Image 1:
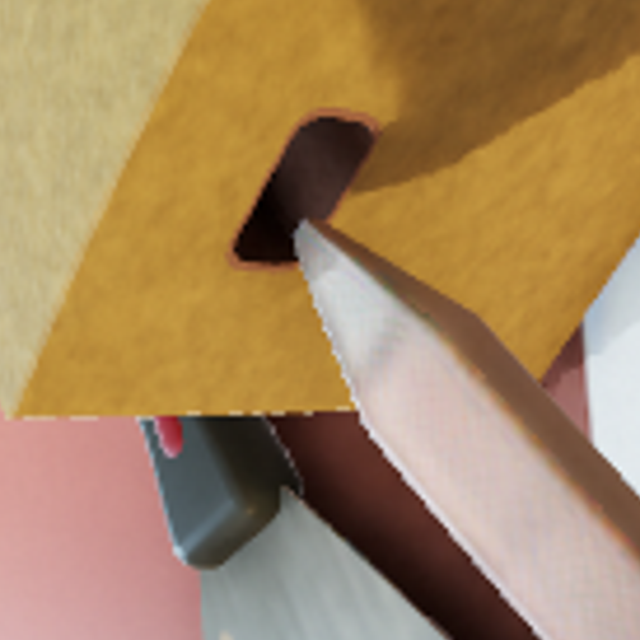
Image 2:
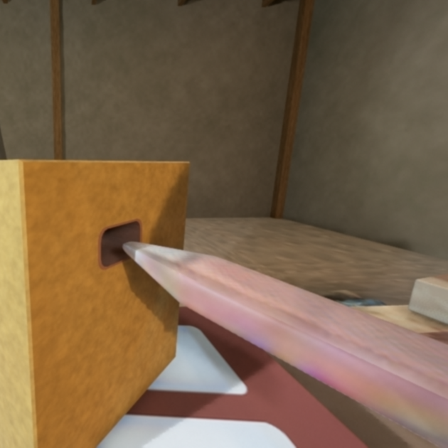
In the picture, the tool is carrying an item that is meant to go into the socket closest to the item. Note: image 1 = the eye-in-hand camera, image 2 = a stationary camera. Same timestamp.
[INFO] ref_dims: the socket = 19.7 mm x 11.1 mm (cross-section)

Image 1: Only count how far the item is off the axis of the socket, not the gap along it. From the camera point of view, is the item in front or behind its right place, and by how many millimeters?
Behind, 0.8 mm
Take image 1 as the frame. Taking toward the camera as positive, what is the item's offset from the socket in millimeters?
-0.8 mm
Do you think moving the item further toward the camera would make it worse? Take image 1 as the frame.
No
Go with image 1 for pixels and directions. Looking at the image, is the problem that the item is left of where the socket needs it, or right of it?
It's left of it.
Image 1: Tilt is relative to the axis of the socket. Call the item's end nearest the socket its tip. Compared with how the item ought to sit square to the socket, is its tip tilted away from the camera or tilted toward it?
Toward it
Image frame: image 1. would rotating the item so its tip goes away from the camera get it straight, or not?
yes
